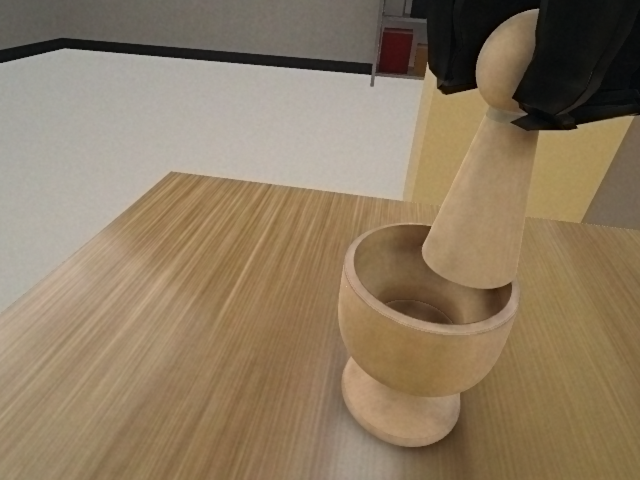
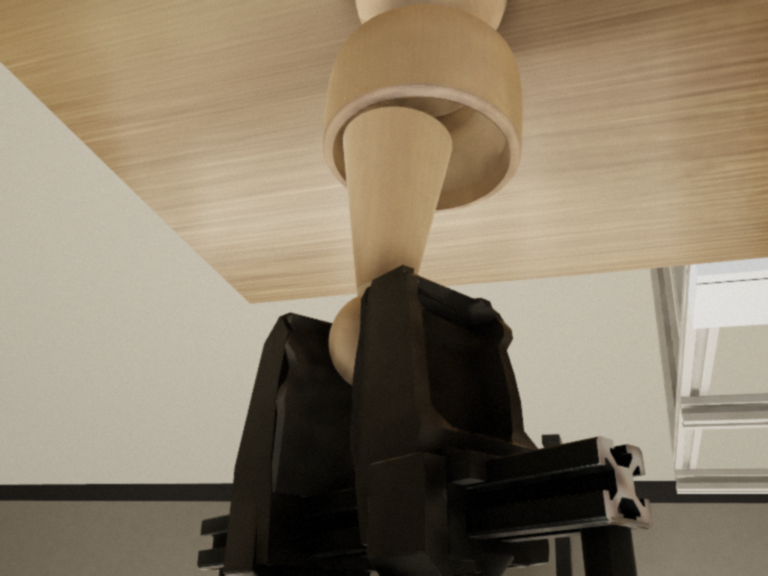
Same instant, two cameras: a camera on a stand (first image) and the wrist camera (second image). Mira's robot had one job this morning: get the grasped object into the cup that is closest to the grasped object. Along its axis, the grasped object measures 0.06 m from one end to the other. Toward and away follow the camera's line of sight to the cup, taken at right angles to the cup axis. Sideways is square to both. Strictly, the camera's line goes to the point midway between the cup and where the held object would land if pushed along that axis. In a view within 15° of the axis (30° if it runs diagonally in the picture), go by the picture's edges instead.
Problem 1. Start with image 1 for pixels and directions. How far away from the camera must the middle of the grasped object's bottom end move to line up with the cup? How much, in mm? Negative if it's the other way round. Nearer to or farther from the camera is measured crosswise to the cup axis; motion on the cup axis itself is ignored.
-4.9
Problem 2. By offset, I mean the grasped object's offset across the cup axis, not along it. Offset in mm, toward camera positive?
-4.9 mm
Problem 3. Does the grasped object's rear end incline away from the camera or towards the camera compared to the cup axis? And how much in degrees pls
0°
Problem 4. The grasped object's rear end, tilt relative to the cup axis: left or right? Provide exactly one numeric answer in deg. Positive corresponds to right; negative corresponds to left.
0
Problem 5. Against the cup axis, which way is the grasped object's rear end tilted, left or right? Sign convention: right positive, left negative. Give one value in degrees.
0
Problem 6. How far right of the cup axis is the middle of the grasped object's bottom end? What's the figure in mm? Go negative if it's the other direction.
8.8
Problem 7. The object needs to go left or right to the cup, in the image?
Left
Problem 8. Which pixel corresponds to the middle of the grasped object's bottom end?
x=467, y=259
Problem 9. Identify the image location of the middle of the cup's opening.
x=429, y=267
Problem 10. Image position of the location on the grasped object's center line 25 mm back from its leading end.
x=494, y=176
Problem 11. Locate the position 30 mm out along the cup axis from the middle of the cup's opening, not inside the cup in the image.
x=456, y=167
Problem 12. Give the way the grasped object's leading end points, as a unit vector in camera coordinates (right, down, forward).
[-0.04, 0.82, 0.57]
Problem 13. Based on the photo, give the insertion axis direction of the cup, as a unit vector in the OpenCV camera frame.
[-0.04, 0.82, 0.58]
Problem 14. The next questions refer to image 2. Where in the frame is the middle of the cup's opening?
x=420, y=158
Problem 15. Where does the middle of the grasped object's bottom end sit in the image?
x=397, y=143
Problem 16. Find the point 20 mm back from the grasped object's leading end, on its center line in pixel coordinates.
x=391, y=216
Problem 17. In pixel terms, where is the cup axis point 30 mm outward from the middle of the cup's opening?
x=414, y=266
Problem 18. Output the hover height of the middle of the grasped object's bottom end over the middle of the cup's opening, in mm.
2.8
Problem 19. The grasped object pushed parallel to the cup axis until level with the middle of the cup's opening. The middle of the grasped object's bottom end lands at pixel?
x=398, y=133
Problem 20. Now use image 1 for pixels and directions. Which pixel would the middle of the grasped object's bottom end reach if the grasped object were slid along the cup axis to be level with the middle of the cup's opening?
x=465, y=267
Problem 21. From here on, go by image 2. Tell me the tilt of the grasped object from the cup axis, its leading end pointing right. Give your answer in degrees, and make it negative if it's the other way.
0
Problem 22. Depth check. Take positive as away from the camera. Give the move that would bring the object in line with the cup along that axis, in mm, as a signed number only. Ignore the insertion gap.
+8.3
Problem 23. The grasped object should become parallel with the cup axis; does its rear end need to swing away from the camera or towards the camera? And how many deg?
1° towards
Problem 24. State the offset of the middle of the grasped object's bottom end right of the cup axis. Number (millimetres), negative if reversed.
-5.7
